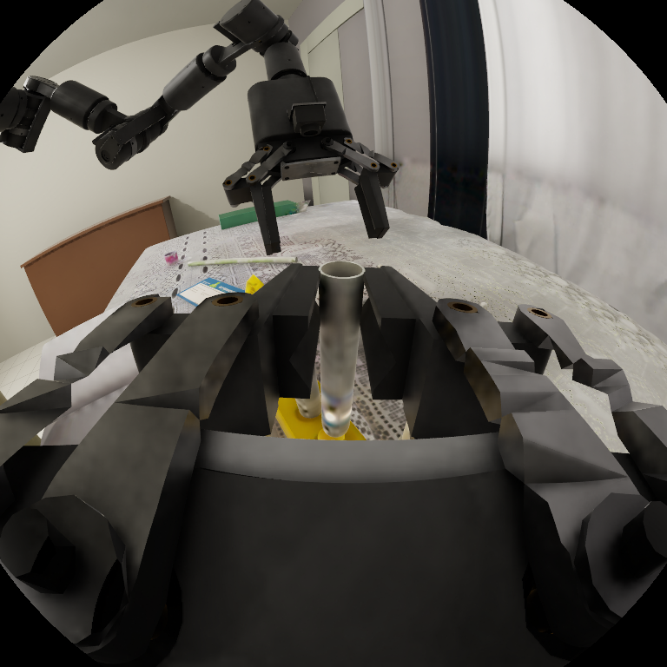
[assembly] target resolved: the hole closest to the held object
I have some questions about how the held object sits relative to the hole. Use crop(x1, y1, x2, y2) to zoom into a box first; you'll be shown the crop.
crop(270, 350, 400, 480)
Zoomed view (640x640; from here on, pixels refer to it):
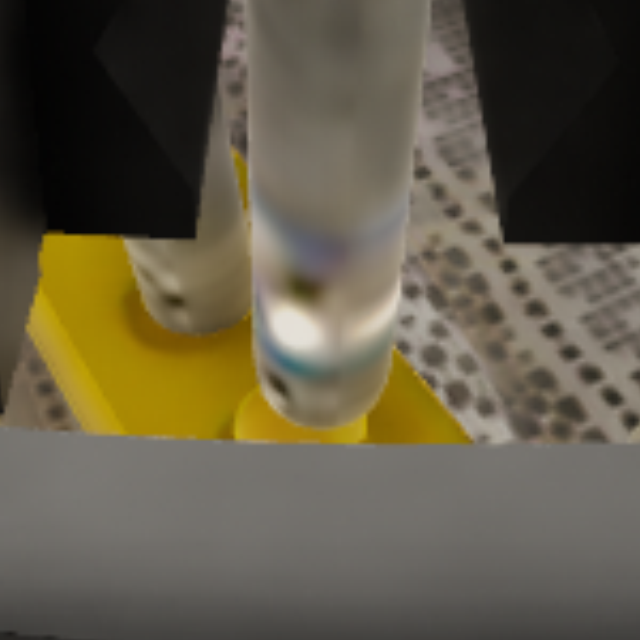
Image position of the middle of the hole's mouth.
(300, 424)
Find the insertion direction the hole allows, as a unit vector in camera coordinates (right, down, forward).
[0.07, 0.81, 0.59]
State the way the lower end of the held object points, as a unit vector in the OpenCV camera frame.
[-0.02, 0.81, 0.59]
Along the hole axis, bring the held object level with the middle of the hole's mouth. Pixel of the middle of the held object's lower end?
(327, 441)
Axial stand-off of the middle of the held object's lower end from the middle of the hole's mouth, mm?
11.7 mm
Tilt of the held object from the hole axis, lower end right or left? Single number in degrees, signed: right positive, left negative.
-5
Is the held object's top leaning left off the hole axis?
No
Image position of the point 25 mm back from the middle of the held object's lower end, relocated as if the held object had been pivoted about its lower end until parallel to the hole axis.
(306, 259)
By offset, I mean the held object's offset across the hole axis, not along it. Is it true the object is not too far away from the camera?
Yes
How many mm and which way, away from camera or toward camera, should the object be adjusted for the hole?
3.0 mm away from the camera.
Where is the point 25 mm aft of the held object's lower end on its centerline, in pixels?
(327, 258)
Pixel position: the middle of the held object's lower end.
(321, 390)
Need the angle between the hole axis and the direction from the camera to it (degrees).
33
